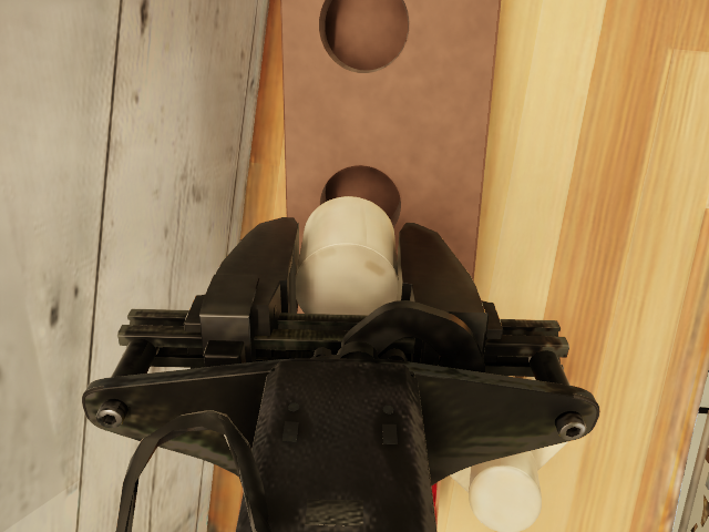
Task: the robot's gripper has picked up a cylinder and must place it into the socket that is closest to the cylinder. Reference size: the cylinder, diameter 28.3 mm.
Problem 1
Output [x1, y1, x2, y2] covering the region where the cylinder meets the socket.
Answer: [230, 90, 460, 320]
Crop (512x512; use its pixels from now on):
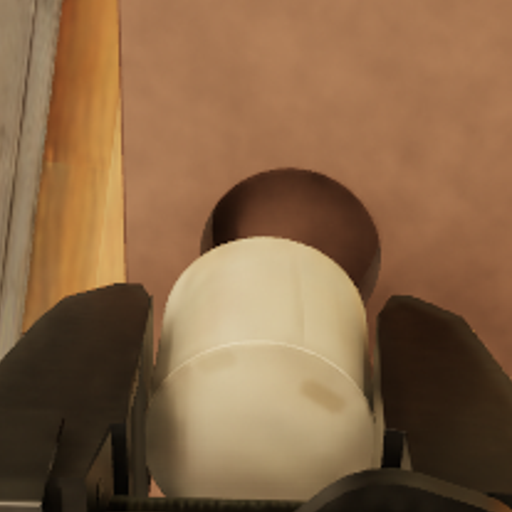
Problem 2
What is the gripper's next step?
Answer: Swing the cylinder's rear end 4° left and 9° to the near side, pivoting on its leading end. Move the cylinder 0.2 cm right and 0.2 cm to the near side. Then guide it straight in.
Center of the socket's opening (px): (289, 257)
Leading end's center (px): (265, 328)
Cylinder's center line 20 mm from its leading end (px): (261, 401)
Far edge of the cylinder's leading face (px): (247, 412)
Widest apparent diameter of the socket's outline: 181 px
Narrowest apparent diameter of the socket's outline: 173 px
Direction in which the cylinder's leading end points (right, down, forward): [0.01, -0.51, 0.86]
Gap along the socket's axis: 3.1 cm
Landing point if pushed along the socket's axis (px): (278, 267)
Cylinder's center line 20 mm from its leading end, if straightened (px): (254, 378)
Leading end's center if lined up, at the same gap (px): (278, 317)
